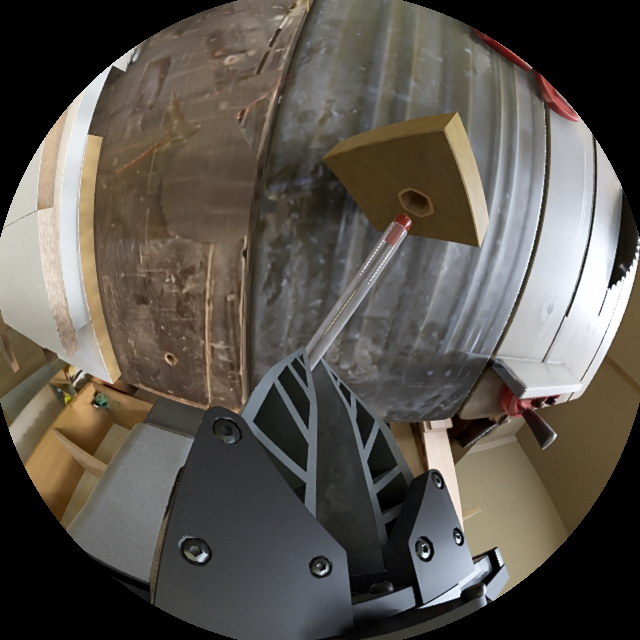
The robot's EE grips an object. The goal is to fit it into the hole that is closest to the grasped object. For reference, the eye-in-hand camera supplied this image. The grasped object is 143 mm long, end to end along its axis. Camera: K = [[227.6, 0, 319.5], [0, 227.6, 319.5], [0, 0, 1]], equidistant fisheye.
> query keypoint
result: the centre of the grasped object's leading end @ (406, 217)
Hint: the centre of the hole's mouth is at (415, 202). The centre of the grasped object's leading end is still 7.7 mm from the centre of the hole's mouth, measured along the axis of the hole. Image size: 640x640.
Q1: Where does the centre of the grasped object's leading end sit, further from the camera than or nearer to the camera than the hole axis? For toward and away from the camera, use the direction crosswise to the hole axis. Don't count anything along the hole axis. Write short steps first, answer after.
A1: Leading end at (406, 217), hole at (415, 202)
Gap along the axis ≈ 7.7 mm
Pushed straight in, it lands at (413, 205)
Its miss has a component of 3.4 px further from the camera
Scale that way ≈ 1.46 px/mm
Offset = 3.4 / 1.46 = 2.3 mm
Final answer: Further
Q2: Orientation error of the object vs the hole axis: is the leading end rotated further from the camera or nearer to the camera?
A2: Nearer
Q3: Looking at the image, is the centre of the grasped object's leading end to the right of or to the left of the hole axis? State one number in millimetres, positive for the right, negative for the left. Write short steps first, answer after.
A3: Leading end at (406, 217), hole at (415, 202)
Gap along the axis ≈ 7.7 mm
Pushed straight in, it lands at (413, 205)
Its miss has a component of 0.1 px to the left
Scale that way ≈ 2.41 px/mm
Offset = 0.1 / 2.41 = 0.0 mm
Final answer: 0.0
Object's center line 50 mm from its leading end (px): (337, 317)
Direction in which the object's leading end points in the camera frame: [0.56, -0.81, -0.16]
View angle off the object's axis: 66°
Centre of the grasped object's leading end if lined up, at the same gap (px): (408, 214)
